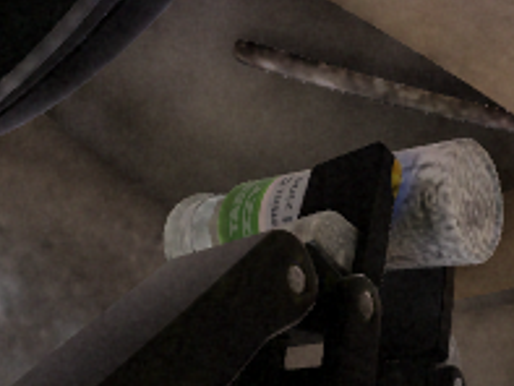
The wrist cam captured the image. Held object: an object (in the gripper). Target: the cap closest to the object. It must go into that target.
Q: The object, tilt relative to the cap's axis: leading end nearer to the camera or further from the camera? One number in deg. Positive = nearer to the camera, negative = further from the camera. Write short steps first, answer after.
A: If it were straight, the object would be seen about 38° from end-on
It's seen about 41° from end-on
Its rear end leans 41 - 38 = 3° further from the camera, so its leading end points nearer to the camera
Answer: +3
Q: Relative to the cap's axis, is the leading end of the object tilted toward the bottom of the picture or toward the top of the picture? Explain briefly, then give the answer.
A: Leading end at (237, 231)
50 mm back along its center line: (364, 215)
If it were straight, that would be at (349, 183)
The difference has a component of 34.7 px toward the bottom of the picture
At about 3.93 px/mm, that's 34.7 / 3.93 = 8.8 mm
Its rear end leans asin(8.8 / 50) = 10° that way, so its leading end points toward the top of the picture
Answer: Up
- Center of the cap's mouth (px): (226, 236)
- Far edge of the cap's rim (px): (257, 224)
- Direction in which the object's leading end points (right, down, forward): [-0.71, 0.12, 0.69]
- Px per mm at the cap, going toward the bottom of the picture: 3.1
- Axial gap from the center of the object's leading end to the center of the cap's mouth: 6.2 mm
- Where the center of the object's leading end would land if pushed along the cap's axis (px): (226, 235)
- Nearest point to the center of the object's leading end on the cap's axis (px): (237, 232)
